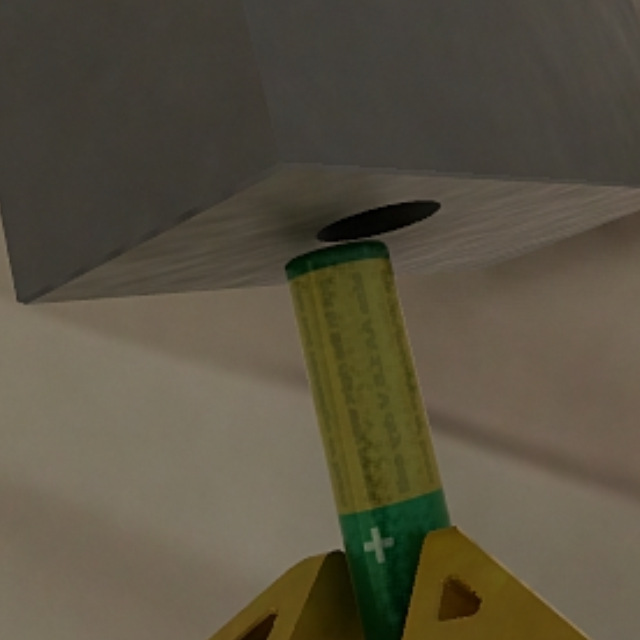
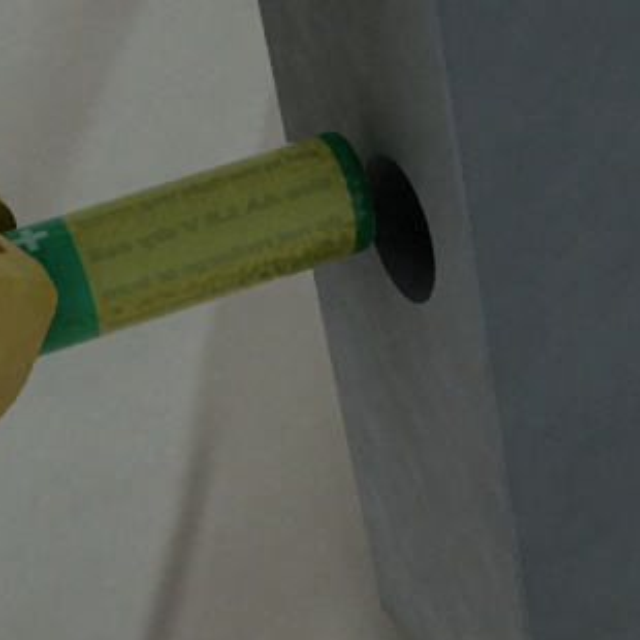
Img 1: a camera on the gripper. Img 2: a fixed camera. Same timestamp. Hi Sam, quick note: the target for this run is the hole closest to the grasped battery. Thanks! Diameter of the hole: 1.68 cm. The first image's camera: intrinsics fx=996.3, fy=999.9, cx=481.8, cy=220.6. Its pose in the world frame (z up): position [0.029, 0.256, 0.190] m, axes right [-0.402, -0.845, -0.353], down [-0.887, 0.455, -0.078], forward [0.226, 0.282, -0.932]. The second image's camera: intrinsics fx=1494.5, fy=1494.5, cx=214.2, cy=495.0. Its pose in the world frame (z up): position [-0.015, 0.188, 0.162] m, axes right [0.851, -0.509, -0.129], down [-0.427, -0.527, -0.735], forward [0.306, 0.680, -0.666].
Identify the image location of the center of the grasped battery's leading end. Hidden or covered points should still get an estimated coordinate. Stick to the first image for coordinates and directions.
(334, 249)
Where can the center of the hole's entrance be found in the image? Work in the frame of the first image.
(379, 221)
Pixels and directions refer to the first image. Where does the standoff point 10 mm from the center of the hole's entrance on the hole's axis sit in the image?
(398, 295)
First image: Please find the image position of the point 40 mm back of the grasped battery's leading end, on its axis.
(404, 561)
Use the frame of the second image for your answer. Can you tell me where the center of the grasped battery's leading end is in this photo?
(356, 188)
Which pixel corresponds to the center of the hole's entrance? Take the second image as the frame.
(398, 229)
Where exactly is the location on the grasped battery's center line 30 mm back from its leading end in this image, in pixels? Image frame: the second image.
(99, 270)
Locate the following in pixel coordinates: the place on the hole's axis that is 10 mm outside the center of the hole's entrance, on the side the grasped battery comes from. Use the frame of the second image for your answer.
(314, 257)
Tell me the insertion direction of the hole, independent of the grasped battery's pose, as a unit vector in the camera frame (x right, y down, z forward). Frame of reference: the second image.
[0.92, -0.34, 0.20]
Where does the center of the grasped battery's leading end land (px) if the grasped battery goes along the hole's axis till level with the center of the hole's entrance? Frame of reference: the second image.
(372, 183)
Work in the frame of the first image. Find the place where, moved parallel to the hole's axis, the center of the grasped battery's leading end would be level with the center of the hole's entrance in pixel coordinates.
(330, 234)
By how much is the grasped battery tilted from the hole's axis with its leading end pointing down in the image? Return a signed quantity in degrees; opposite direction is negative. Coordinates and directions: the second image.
1
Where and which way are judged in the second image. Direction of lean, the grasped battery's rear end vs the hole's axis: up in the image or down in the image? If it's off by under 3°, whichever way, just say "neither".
neither
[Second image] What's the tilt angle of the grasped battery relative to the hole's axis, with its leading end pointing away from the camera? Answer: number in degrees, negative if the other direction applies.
-2
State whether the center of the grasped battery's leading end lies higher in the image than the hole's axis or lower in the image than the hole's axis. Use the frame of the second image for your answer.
Higher
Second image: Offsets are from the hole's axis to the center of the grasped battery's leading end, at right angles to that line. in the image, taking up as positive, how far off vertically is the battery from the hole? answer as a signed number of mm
+5.7 mm
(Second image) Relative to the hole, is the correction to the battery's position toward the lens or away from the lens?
Toward the lens
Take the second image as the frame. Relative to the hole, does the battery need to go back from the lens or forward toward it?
Forward toward the lens, 3.2 mm.
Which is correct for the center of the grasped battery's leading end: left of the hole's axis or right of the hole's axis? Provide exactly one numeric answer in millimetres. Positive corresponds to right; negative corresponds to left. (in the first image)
-6.5
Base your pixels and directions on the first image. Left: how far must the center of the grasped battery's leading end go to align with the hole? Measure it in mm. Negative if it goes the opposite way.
-6.5
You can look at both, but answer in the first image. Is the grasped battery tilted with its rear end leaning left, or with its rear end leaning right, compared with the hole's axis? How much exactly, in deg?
Left, 1°
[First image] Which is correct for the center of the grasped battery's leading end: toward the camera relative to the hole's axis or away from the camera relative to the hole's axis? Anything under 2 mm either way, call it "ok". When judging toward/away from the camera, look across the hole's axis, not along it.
ok
